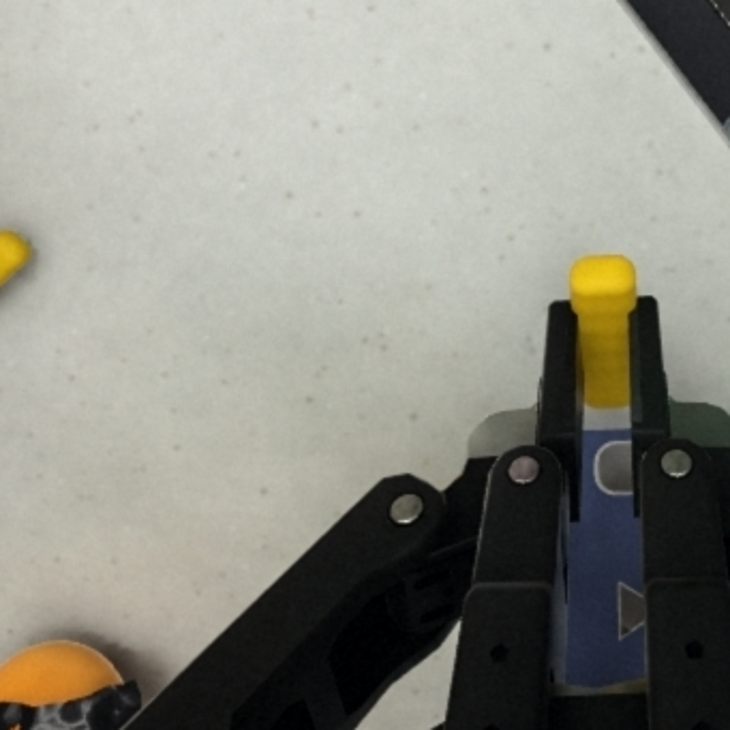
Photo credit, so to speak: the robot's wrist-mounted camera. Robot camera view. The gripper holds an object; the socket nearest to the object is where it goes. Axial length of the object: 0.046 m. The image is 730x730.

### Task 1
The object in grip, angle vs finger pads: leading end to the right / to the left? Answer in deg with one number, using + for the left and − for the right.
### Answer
0
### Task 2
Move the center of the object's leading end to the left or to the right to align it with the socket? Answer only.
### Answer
right
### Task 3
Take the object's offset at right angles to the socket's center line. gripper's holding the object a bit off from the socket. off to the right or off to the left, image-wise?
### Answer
to the left
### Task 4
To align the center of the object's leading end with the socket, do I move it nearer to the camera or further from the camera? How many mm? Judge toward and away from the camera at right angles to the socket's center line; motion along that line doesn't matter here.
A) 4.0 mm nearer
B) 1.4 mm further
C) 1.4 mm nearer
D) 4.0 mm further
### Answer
D
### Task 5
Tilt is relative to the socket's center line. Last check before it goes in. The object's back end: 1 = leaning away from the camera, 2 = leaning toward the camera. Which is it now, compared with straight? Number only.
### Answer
1
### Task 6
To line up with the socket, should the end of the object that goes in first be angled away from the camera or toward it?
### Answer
away
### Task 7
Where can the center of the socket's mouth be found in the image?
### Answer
(629, 467)
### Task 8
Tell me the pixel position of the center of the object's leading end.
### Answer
(608, 395)
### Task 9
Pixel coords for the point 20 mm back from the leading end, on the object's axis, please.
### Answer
(606, 343)
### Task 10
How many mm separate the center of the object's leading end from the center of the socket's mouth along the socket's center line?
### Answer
43.0 mm
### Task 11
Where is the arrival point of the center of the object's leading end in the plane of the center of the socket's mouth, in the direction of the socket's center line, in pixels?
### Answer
(612, 483)
